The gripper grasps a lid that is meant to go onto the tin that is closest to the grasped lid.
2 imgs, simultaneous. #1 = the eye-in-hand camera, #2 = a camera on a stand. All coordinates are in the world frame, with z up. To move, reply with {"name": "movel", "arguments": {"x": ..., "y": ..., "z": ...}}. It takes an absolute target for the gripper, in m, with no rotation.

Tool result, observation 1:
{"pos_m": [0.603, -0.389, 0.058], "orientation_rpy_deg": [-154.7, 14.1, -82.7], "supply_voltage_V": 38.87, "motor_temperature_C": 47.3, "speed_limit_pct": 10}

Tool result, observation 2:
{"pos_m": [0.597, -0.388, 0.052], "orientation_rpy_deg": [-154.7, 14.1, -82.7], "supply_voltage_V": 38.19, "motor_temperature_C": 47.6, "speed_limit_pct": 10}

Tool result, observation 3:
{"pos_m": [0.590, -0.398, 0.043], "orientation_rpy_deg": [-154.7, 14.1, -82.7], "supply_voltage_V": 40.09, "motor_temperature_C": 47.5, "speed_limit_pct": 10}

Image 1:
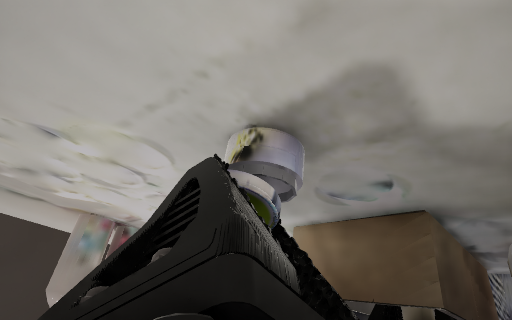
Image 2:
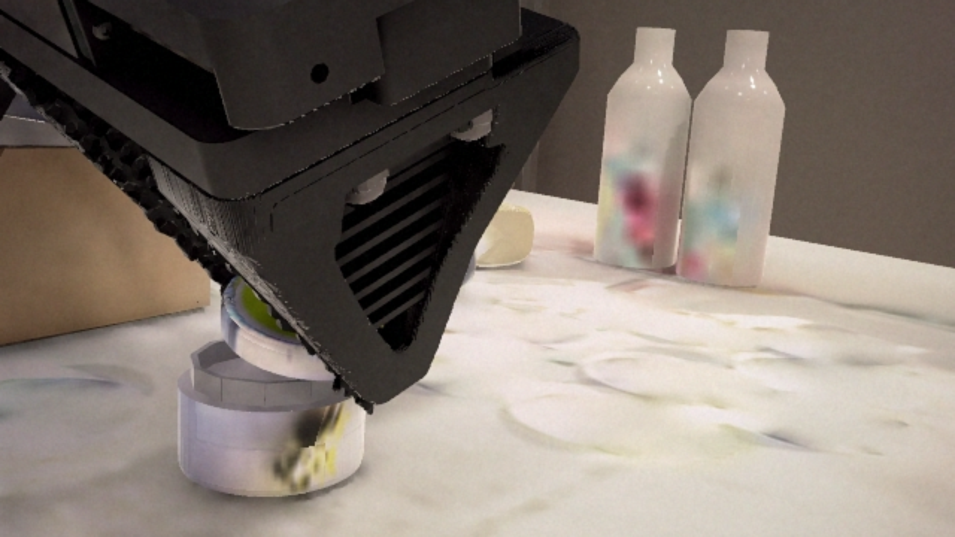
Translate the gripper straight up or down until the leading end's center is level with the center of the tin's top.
{"name": "movel", "arguments": {"x": 0.590, "y": -0.398, "z": 0.034}}
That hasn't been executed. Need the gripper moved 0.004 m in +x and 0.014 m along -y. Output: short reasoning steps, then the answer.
Now at [0.590, -0.398, 0.043]
Move by [0.004, -0.014, 0.000]
x: 0.590 + 0.004 = 0.594
y: -0.398 - 0.014 = -0.412
z: 0.043 + 0.000 = 0.043
So: {"name": "movel", "arguments": {"x": 0.594, "y": -0.412, "z": 0.043}}
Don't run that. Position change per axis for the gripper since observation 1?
[-0.013, -0.009, -0.015]
